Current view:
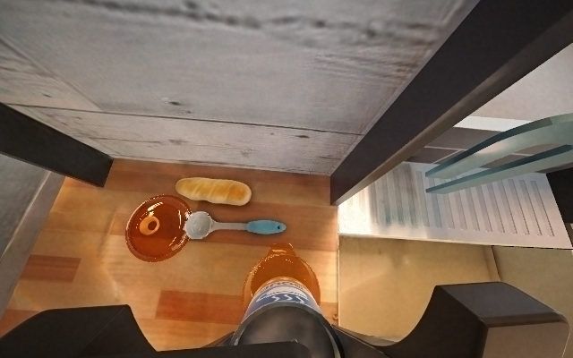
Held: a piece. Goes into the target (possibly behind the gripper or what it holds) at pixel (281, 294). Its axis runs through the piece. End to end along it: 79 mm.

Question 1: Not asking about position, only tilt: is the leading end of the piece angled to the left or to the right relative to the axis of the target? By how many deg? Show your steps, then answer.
Leading end at [282, 314]
30 mm back along its center line: [283, 330]
If it were straight, that would be at [283, 330]
The difference has a component of 0.1 px to the left
At about 1.28 px/mm, that's 0.1 / 1.28 = 0.1 mm
Its rear end leans asin(0.1 / 30) = 0° that way
Final answer: 0°

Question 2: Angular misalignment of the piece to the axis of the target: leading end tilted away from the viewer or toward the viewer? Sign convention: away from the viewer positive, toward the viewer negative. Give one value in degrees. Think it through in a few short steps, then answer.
If it were straight, the piece would be seen about 19° from end-on
It's seen about 19° from end-on
Its rear end leans 19 - 19 = 0°
Final answer: 0

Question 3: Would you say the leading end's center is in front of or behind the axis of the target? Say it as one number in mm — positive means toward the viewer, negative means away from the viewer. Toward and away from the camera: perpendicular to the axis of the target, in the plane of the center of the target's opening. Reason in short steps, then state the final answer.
Leading end at [282, 314], target at [281, 294]
Gap along the axis ≈ 22.9 mm
Pushed straight in, it lands at [282, 306]
Its miss has a component of 11.4 px away from the viewer
Scale that way ≈ 1.08 px/mm
Offset = 11.4 / 1.08 = 10.6 mm
Final answer: -10.6
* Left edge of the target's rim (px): [243, 297]
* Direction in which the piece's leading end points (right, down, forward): [-0.04, 0.31, 0.95]
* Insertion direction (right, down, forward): [-0.04, 0.29, 0.95]
